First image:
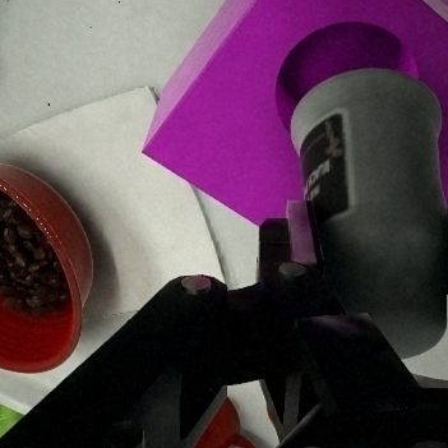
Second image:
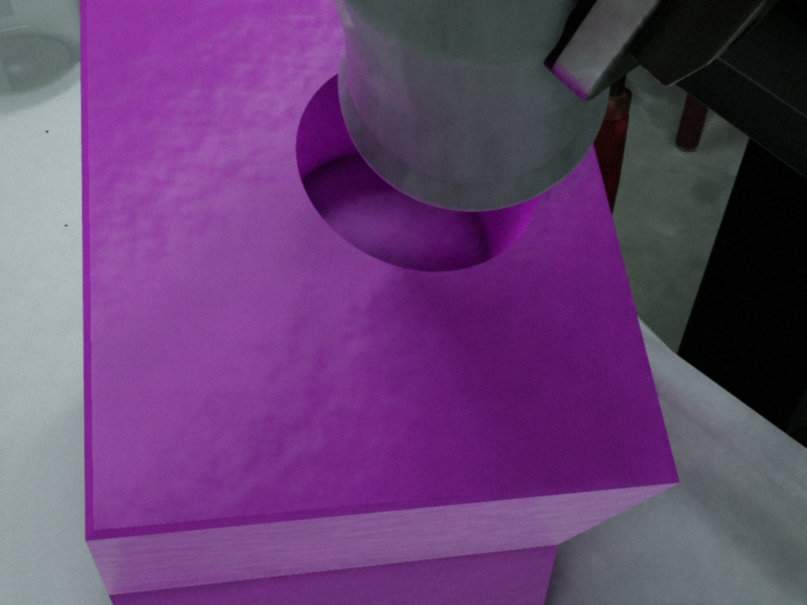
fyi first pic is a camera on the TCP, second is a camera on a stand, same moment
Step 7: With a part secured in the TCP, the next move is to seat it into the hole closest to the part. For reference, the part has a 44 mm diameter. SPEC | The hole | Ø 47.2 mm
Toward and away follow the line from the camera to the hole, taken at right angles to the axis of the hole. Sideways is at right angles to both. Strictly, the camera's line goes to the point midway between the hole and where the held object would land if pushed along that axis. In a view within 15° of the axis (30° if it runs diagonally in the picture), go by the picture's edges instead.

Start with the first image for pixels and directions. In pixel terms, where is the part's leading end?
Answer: [364, 123]
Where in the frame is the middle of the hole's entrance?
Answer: [346, 93]
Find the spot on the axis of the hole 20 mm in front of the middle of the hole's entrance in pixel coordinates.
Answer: [353, 119]
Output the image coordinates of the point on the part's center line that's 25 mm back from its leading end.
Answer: [371, 189]
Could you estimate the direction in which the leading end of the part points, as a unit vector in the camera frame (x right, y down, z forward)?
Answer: [0.02, -0.83, 0.56]
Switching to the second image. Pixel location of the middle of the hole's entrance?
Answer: [421, 158]
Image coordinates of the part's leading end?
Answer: [472, 84]
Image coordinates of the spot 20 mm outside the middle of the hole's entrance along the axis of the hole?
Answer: [448, 94]
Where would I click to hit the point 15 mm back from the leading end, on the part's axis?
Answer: [474, 44]
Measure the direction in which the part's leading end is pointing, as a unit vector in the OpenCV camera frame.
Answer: [0.05, 0.18, 0.98]
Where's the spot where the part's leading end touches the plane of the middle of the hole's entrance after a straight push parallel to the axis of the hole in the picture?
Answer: [435, 165]
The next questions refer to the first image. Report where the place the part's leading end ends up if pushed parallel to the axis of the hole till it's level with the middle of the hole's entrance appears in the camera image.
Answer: [355, 90]
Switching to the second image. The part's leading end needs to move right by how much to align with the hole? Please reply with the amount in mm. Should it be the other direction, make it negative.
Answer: -3
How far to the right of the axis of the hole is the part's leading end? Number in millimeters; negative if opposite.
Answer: +3
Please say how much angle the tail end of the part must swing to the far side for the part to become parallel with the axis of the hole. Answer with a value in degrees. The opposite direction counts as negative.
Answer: +19
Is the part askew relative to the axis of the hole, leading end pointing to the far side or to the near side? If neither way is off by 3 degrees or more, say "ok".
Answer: far side
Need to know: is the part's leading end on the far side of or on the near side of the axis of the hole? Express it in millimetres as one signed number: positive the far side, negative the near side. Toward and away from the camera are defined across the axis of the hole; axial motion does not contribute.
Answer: 0
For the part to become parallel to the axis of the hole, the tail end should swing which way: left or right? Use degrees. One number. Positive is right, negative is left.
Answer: +9
